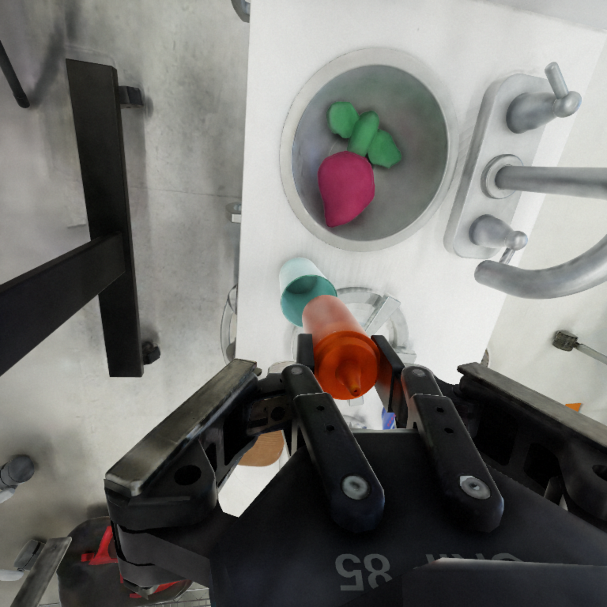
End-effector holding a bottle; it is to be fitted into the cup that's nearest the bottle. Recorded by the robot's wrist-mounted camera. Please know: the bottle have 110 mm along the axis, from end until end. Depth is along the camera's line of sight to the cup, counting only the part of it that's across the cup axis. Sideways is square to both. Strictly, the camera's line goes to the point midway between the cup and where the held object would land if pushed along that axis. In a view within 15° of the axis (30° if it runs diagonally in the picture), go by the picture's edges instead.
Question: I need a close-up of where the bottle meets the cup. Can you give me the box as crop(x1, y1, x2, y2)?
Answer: crop(190, 230, 470, 510)
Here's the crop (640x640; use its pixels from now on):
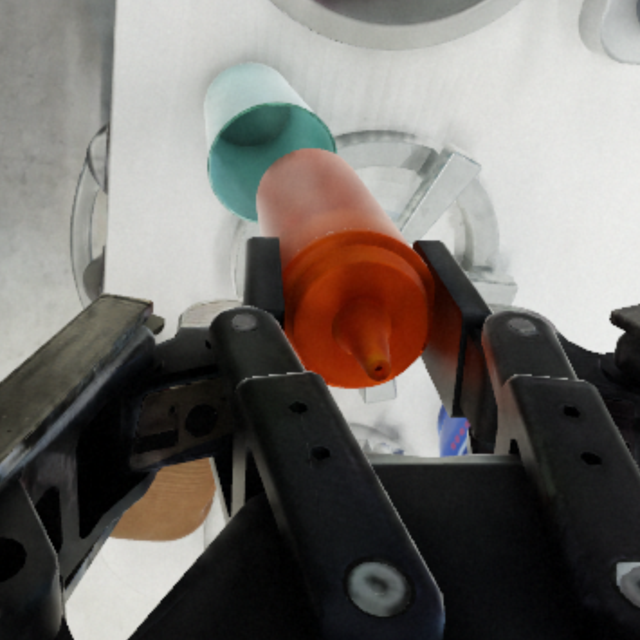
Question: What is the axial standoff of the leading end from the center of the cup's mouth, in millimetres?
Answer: 32.2
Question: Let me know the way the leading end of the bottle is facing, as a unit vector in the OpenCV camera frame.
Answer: [-0.05, -0.23, 0.97]
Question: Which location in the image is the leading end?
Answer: (309, 199)
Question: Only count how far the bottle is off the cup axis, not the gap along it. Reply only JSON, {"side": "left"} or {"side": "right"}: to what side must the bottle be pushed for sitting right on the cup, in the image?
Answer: {"side": "left"}
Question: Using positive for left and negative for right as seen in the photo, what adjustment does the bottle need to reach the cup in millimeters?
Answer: +6.4 mm
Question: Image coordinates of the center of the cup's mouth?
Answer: (273, 165)
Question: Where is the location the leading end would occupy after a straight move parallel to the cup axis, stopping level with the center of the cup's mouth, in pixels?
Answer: (290, 160)
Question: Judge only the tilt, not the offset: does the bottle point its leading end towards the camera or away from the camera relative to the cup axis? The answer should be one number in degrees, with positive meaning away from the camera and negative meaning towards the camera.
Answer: 11.4
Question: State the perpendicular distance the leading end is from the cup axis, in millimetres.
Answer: 6.4
